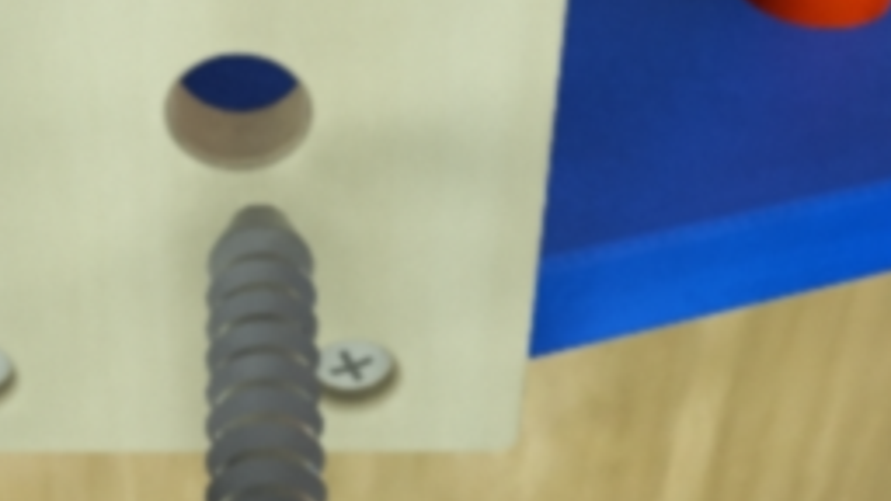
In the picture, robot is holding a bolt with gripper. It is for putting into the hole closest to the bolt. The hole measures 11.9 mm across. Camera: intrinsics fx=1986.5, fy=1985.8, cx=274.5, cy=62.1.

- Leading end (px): (259, 227)
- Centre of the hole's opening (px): (238, 113)
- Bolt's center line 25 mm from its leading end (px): (265, 457)
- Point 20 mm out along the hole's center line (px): (236, 263)
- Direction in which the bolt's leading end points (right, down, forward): [-0.02, -0.64, 0.77]
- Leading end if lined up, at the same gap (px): (237, 186)
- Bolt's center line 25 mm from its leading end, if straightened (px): (259, 442)
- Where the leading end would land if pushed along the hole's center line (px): (259, 154)
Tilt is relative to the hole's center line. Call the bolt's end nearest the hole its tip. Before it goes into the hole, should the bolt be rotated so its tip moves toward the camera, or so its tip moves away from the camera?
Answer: It should be rotated so its tip moves away from the camera.
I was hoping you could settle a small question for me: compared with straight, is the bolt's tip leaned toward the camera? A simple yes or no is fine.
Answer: Yes
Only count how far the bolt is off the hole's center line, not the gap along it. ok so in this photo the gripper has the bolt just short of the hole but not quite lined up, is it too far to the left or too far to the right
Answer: too far to the right
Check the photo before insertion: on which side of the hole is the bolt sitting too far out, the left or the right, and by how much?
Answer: The right, 1.9 mm
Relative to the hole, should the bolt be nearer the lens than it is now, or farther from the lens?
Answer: Nearer
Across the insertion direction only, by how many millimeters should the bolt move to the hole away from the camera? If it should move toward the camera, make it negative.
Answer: -4.5 mm
